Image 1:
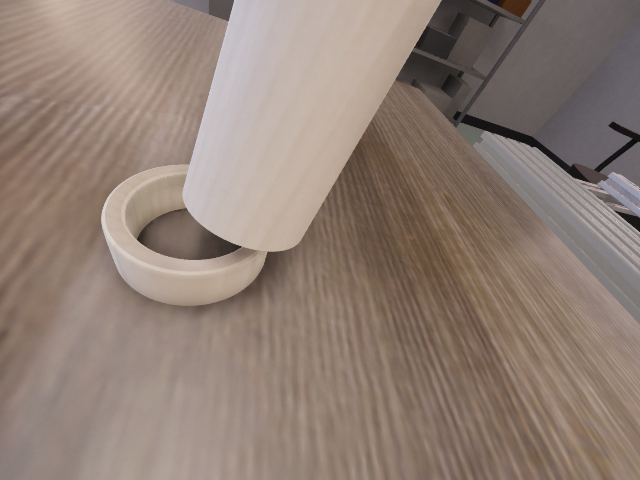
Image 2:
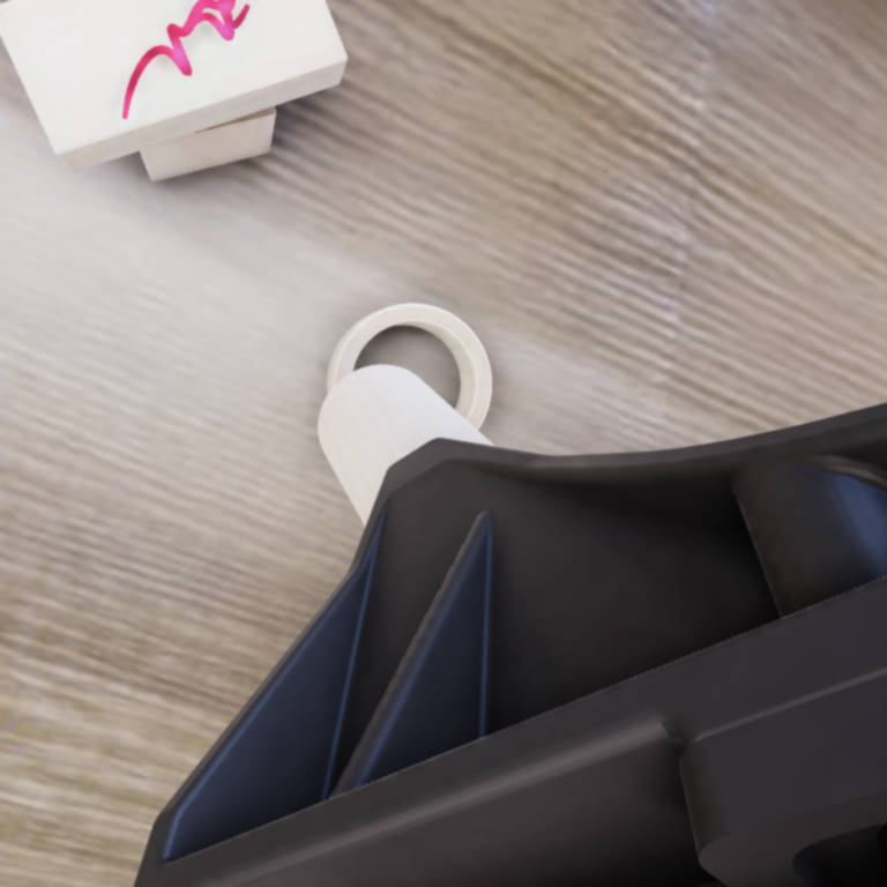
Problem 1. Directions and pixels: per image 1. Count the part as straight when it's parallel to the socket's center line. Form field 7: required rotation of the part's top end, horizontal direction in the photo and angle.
Left, 13°
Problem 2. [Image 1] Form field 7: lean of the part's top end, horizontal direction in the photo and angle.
Right, 13°
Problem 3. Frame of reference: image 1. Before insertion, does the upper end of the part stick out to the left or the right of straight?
right
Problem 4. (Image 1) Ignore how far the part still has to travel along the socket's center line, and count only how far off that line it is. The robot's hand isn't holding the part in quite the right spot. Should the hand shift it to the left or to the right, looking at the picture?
It should shift it to the left.
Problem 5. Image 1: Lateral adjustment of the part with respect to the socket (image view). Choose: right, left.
Left
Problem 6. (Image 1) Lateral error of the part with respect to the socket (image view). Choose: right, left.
Right
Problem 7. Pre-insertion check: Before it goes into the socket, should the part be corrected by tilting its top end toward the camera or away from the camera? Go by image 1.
Its top end should be tilted 10° toward the camera.
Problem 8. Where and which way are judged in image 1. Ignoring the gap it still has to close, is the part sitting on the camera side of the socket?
Yes
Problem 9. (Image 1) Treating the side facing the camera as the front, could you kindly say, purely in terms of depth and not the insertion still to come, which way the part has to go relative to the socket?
Toward the back
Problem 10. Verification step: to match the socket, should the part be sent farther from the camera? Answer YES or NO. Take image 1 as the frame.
YES
